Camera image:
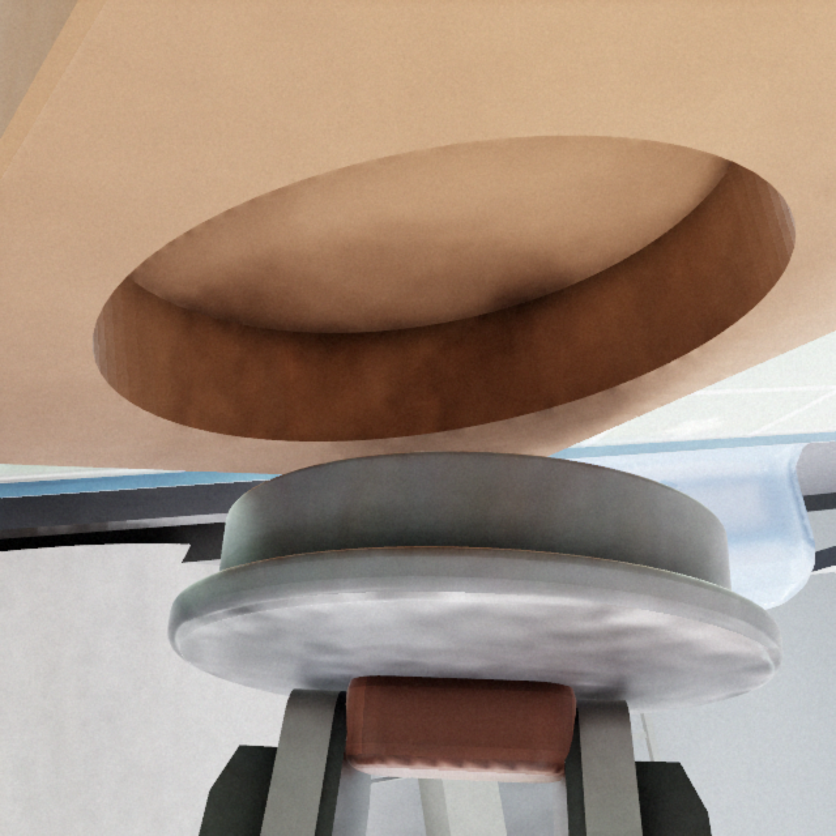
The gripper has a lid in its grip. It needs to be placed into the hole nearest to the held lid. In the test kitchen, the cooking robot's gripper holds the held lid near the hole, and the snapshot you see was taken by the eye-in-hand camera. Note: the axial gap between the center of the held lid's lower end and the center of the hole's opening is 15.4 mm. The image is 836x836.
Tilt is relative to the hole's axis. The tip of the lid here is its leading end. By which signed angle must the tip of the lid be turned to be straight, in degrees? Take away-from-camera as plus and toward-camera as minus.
-8.2°
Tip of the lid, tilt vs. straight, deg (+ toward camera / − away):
-8.2°
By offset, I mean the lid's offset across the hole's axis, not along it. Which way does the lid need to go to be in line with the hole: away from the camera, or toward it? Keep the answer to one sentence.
It needs to go toward the camera.
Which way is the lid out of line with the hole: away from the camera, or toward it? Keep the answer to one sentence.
It is out of line away from the camera.
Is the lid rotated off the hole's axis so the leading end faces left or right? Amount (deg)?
Right, 11.1°
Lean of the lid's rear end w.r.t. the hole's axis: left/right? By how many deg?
Left, 11.1°
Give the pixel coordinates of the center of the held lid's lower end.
(472, 544)
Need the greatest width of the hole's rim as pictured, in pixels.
712 px
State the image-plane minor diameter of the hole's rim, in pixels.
282 px
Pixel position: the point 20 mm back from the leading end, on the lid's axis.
(467, 740)
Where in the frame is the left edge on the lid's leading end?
(235, 540)
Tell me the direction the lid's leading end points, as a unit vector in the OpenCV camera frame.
[0.05, -0.91, 0.42]
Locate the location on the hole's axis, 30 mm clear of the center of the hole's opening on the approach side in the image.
(507, 673)
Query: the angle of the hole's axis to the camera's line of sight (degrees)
68.1°
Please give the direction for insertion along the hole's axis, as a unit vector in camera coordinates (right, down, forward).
[-0.16, -0.94, 0.30]
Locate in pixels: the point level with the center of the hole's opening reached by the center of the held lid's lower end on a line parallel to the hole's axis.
(448, 408)
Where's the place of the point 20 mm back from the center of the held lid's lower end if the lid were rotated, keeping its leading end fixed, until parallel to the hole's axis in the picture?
(507, 739)
